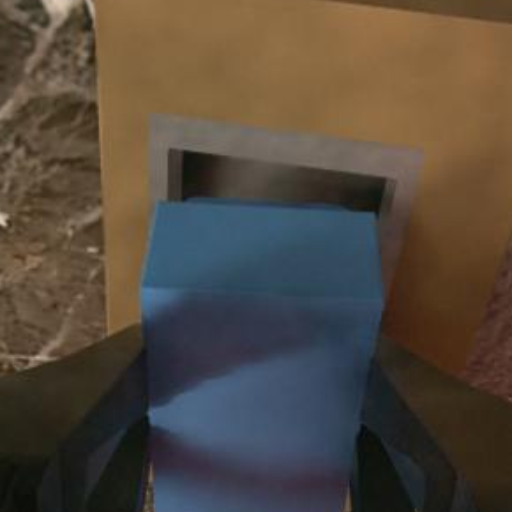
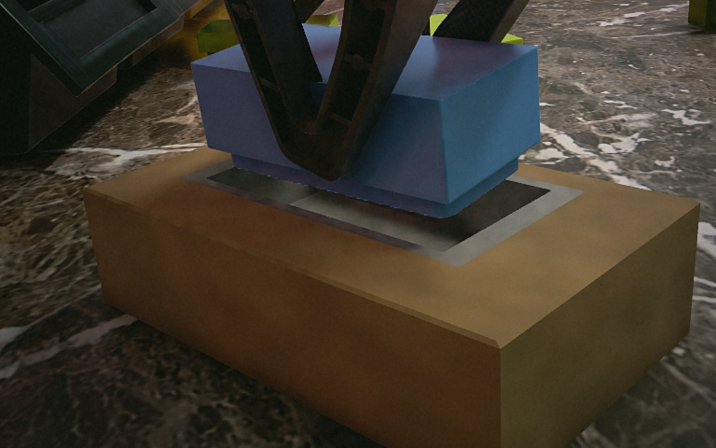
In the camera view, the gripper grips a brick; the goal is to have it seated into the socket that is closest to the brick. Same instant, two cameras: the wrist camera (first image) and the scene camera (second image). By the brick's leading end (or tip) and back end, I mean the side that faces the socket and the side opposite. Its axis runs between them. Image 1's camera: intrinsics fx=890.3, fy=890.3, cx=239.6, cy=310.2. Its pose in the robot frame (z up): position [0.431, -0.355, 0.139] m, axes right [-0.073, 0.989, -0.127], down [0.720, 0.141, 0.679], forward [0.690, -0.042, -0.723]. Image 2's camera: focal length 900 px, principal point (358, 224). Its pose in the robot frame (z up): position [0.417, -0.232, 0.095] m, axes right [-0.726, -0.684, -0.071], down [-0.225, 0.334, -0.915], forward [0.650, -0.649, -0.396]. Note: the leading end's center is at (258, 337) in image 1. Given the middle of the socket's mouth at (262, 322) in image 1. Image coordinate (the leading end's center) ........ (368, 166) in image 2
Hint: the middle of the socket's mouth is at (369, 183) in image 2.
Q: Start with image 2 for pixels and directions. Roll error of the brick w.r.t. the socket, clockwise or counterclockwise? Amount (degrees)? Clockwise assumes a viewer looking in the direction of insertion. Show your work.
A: Across its leading end, its midline runs from (270, 145) to (488, 193)
Matched to the socket, that would run from (274, 143) to (484, 195)
So it's rolled about 3° counterclockwise
Final answer: Counterclockwise, 3°
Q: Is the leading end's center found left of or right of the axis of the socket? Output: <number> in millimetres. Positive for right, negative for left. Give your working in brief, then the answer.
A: Leading end at (368, 166), socket at (369, 183)
Gap along the axis ≈ 3.7 mm
Pushed straight in, it lands at (369, 183)
Its miss has a component of 0.6 px right
Scale that way ≈ 4.8 px/mm
Offset = 0.6 / 4.8 = 0.1 mm
Final answer: 0.1
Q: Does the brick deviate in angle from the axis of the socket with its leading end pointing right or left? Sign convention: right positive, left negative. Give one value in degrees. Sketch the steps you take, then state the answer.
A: Leading end at (368, 166)
10 mm back along its center line: (362, 121)
If it were straight, that would be at (365, 120)
The difference has a component of 2.5 px left
At about 4.95 px/mm, that's 2.5 / 4.95 = 0.5 mm
Its back end leans asin(0.5 / 10) = 3° that way, so its leading end points right
Final answer: 3
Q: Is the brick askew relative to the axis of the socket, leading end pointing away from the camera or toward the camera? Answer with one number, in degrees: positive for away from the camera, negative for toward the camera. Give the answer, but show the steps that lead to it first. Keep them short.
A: If it were straight, the brick would be seen about 70° from end-on
It's seen about 67° from end-on
Its back end leans 70 - 67 = 3° toward the camera, so its leading end points away from the camera
Final answer: 3
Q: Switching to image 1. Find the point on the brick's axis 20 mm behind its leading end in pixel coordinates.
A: (253, 429)
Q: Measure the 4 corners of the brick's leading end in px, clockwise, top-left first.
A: (177, 194), (356, 203), (320, 447), (184, 439)
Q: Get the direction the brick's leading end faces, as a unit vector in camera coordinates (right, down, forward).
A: [0.05, -0.69, 0.72]
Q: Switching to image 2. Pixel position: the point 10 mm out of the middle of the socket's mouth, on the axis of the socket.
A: (365, 138)
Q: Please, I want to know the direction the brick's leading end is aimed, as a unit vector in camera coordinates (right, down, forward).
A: [0.12, 0.89, 0.44]
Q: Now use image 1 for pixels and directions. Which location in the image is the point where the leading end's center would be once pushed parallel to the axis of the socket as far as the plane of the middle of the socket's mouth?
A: (260, 322)
